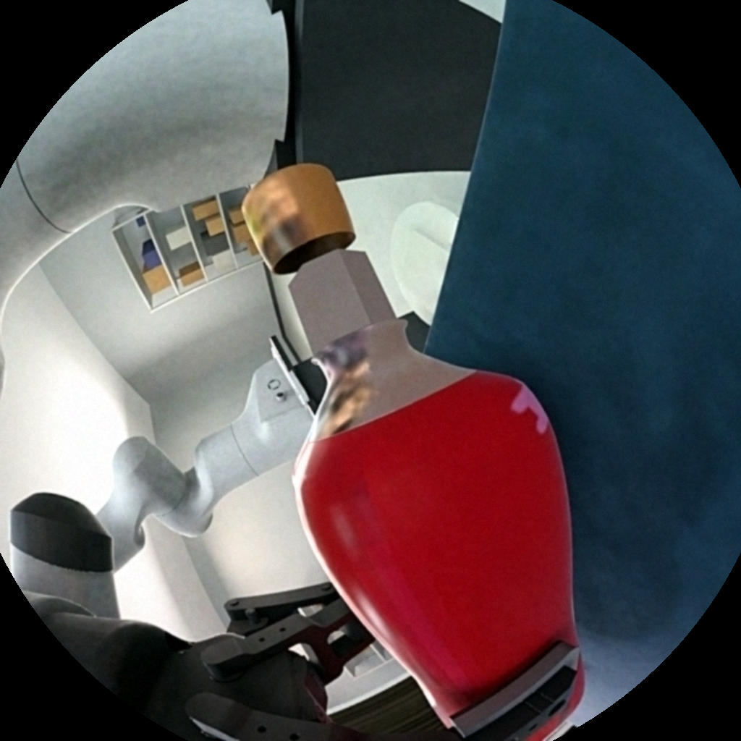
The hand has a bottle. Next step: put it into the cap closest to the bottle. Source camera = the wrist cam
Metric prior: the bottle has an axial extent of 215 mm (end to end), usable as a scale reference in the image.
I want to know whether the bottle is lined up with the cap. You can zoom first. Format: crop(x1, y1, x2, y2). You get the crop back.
crop(80, 90, 530, 540)
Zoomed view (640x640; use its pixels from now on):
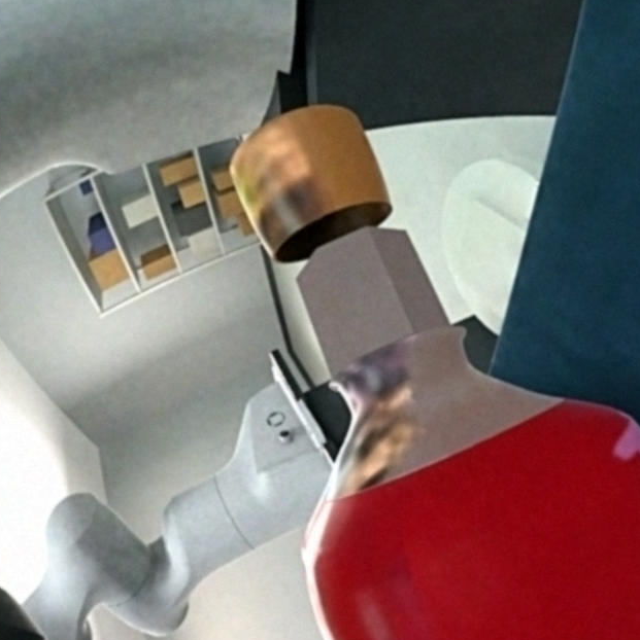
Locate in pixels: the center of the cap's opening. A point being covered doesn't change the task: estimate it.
(332, 234)
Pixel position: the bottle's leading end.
(355, 263)
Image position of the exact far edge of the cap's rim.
(339, 247)
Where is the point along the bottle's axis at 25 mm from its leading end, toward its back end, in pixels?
(402, 375)
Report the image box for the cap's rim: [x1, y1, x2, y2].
[275, 203, 389, 262]
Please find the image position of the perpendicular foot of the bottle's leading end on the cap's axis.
(348, 269)
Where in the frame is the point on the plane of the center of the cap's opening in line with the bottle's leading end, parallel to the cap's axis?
(338, 226)
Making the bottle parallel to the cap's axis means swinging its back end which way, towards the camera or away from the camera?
Away
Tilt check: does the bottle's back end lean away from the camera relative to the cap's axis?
No
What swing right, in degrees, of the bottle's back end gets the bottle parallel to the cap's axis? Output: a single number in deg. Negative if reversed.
1
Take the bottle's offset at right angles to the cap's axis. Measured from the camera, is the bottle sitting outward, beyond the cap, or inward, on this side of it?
Inward
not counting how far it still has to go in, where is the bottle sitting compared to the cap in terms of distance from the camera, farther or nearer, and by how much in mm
nearer, 3 mm
